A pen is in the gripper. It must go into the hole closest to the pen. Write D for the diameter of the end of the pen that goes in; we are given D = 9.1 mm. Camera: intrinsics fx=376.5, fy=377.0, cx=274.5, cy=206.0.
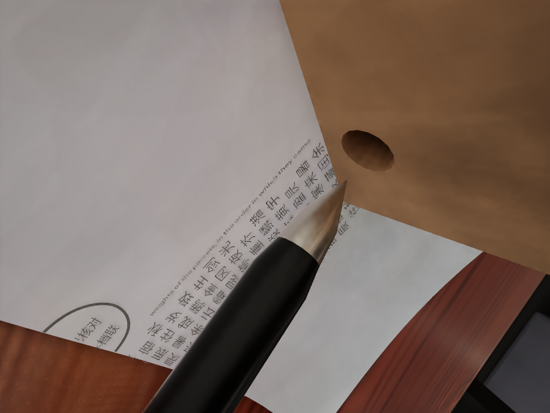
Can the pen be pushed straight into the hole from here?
Yes. It's lined up and straight, so push it straight in.
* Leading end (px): x=347, y=179
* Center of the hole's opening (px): x=366, y=151
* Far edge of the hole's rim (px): x=358, y=164
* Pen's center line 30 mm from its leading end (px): x=239, y=338
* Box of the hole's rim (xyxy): [341, 130, 394, 171]
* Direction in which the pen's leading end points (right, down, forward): [0.57, -0.77, 0.30]
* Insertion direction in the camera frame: [0.55, -0.76, 0.33]
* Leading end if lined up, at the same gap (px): x=348, y=179
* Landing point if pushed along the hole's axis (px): x=365, y=152
